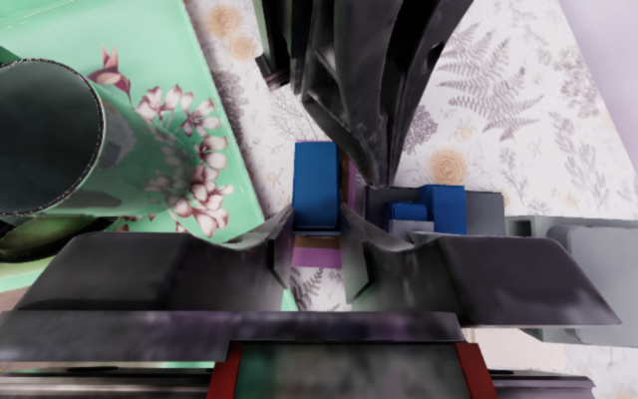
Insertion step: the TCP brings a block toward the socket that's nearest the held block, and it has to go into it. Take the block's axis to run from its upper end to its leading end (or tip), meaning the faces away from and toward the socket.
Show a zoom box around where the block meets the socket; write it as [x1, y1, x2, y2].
[220, 140, 390, 310]
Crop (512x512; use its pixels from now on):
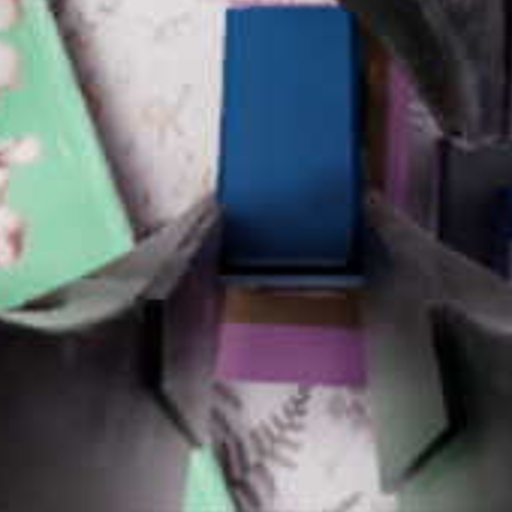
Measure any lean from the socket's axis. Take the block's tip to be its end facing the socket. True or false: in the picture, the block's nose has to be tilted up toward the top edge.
True
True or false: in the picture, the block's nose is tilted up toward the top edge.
False
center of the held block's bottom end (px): (293, 160)
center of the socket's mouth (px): (307, 170)
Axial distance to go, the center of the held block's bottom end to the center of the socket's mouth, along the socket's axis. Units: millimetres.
Can't tell exactly when looking along the axis: roughly 0 to 12 mm. A side view would help.
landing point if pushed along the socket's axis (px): (293, 165)
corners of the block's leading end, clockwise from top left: (235, 47), (354, 47), (358, 287), (224, 286)
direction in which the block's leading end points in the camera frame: [0.02, 0.29, 0.96]
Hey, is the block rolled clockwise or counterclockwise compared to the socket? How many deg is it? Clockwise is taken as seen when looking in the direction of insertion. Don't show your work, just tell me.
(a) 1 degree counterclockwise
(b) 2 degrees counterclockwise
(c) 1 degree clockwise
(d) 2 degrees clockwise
b
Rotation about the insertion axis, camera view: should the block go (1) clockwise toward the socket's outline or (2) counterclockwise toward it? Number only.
1
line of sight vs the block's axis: 19 degrees
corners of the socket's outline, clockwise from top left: (251, 49), (374, 55), (366, 297), (237, 291)
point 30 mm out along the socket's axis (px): (308, 153)
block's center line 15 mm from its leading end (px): (291, 139)
